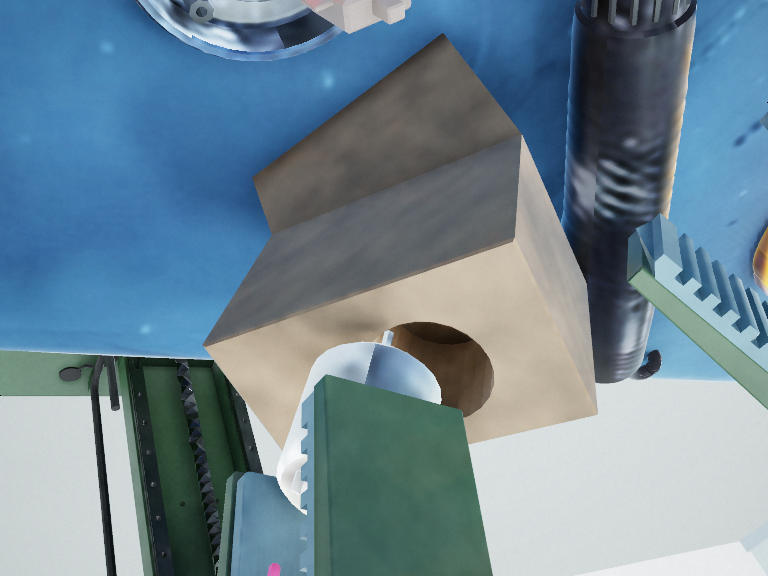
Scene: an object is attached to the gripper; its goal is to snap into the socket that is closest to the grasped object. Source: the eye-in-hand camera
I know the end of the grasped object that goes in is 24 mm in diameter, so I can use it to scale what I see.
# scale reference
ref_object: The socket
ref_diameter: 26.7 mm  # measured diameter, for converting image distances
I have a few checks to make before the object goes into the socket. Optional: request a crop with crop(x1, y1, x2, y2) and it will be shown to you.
crop(210, 160, 580, 530)
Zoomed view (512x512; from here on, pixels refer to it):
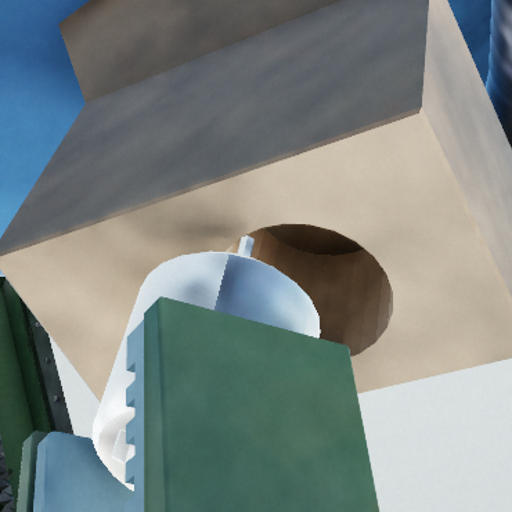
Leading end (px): (247, 240)
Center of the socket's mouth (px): (302, 297)
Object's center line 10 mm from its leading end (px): (234, 293)
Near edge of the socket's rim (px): (321, 226)
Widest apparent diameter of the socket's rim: 182 px
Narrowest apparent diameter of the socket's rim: 138 px
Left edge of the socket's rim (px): (214, 274)
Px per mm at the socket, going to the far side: 5.2
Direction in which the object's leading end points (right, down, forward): [0.18, -0.66, 0.73]
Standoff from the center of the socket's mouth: 2 mm
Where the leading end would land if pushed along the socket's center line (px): (250, 231)
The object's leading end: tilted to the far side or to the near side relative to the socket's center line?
Near side
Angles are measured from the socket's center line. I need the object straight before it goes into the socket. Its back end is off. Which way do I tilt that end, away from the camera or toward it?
Toward the camera.
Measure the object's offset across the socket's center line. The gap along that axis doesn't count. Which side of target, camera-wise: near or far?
Near.
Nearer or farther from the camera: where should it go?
farther
